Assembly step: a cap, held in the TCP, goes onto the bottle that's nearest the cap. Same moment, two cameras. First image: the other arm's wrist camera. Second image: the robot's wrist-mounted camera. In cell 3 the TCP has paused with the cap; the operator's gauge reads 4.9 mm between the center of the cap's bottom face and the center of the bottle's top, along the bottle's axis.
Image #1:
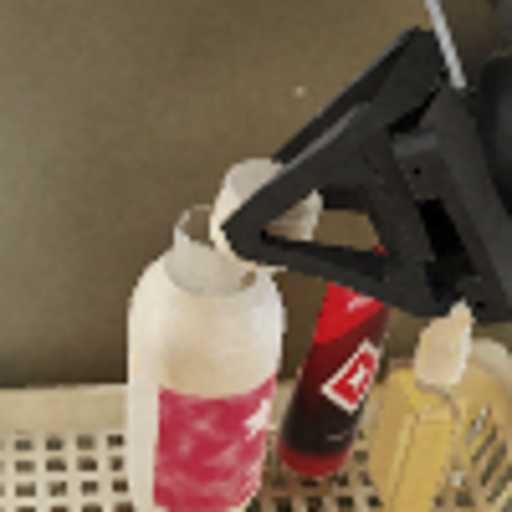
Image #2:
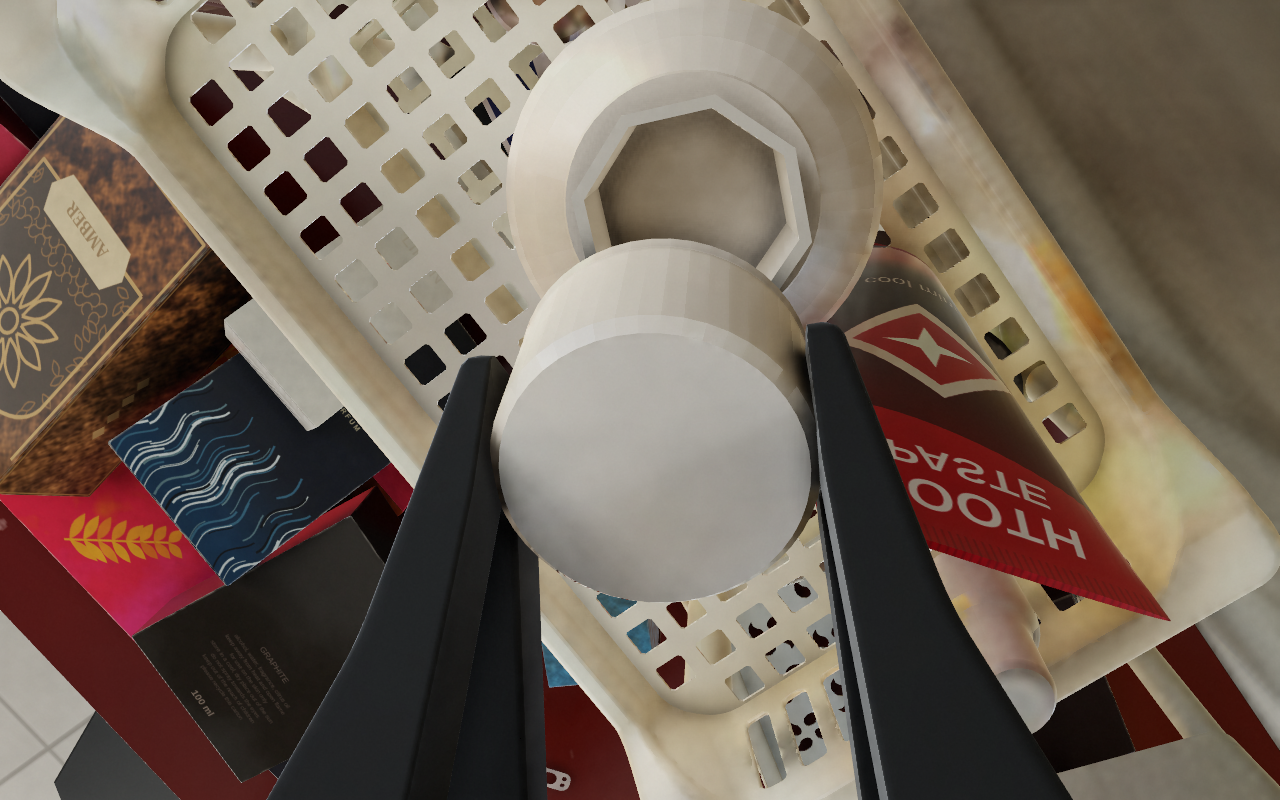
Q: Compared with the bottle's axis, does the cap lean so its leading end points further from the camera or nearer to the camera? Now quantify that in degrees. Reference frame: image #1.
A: Further, 6°
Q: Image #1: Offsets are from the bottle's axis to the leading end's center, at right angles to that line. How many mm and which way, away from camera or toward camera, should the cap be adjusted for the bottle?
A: 10 mm away from the camera.
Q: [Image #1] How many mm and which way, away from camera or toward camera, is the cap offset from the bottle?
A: 10 mm toward the camera.
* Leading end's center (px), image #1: (257, 237)
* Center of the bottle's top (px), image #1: (215, 227)
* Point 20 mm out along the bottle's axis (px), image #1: (219, 180)
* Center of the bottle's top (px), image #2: (691, 220)
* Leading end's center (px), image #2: (664, 378)
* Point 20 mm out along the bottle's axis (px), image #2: (690, 241)
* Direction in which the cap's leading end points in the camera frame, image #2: [0.07, -0.45, 0.89]
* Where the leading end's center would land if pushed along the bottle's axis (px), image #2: (666, 368)
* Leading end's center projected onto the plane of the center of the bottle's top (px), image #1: (256, 248)
